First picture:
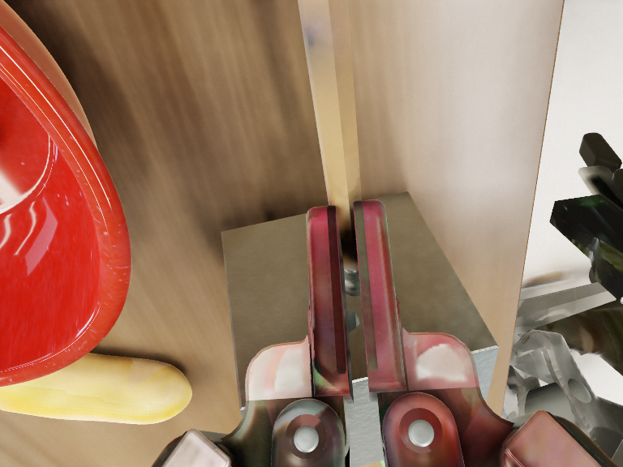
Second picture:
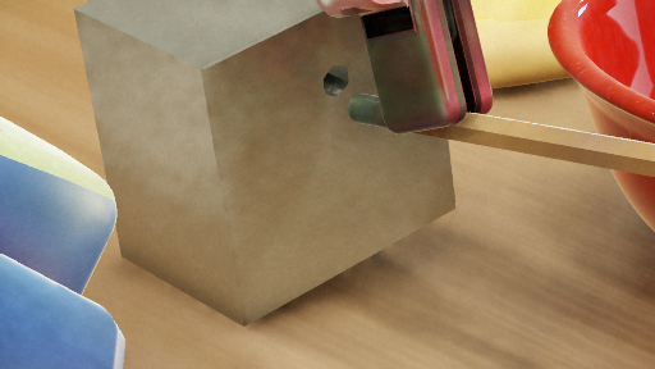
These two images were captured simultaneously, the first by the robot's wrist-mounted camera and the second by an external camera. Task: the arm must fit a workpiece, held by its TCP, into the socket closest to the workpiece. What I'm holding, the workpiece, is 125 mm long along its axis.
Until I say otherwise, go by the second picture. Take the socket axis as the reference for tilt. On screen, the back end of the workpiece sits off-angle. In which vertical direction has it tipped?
Up

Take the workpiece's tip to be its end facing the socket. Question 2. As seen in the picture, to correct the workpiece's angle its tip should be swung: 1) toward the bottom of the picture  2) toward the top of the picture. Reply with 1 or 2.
2

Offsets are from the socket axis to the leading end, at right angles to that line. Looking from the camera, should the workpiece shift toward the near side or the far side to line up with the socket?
Far side

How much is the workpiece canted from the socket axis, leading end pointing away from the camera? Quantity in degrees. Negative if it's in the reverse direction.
4

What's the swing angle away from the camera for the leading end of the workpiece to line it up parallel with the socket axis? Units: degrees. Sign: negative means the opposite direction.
-4
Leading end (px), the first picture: (354, 286)
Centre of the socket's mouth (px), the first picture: (345, 321)
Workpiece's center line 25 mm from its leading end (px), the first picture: (348, 229)
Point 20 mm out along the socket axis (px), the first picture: (340, 272)
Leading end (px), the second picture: (357, 107)
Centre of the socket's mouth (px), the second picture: (336, 80)
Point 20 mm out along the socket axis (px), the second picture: (393, 106)
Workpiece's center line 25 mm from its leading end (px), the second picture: (432, 120)
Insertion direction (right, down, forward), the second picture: [-0.64, -0.31, 0.70]
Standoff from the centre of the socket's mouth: 1.16 cm
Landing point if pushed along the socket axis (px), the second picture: (324, 92)
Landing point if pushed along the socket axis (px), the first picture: (356, 314)

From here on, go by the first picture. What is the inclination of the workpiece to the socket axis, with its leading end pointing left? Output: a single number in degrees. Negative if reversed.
-1
